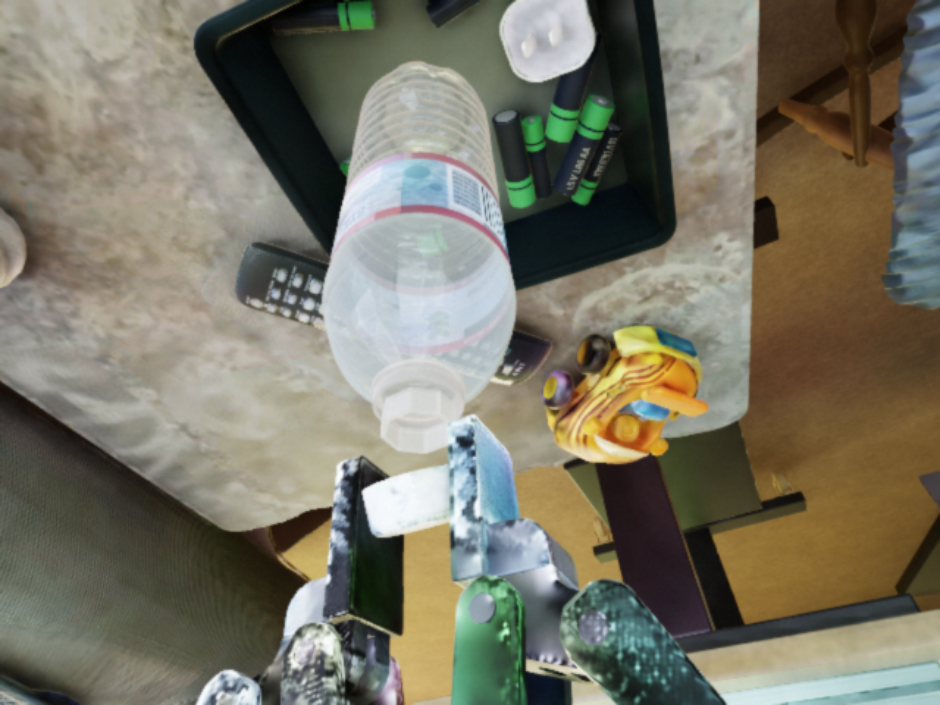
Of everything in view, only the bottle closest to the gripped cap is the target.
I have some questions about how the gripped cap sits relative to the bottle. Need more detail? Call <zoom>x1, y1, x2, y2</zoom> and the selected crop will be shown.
<zoom>270, 220, 580, 530</zoom>
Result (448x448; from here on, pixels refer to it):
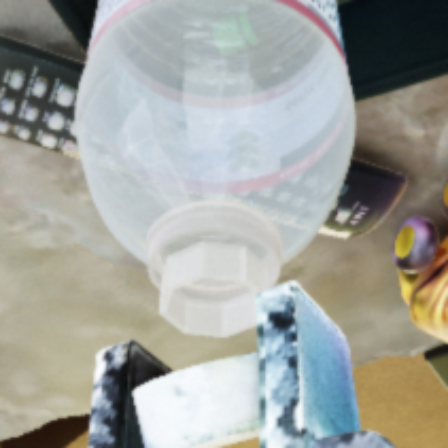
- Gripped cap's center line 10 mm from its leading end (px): [228, 434]
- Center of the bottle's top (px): [214, 306]
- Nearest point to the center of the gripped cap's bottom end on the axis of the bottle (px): [212, 413]
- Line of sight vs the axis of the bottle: 55 degrees
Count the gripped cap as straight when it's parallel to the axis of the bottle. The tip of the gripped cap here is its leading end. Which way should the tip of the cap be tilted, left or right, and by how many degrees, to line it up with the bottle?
Right, 14 degrees
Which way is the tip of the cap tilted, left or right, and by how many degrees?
Left, 14 degrees
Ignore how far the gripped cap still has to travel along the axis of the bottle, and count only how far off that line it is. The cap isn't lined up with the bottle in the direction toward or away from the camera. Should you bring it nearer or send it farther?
Farther
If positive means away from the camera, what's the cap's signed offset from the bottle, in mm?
-13 mm
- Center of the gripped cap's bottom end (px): [214, 372]
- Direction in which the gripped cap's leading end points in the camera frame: [-0.25, -0.92, 0.31]
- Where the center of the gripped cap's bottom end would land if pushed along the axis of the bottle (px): [216, 263]
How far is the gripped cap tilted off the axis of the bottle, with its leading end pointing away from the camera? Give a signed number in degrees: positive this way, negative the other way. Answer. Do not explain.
-24
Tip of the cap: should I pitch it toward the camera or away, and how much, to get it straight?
Away, 24°
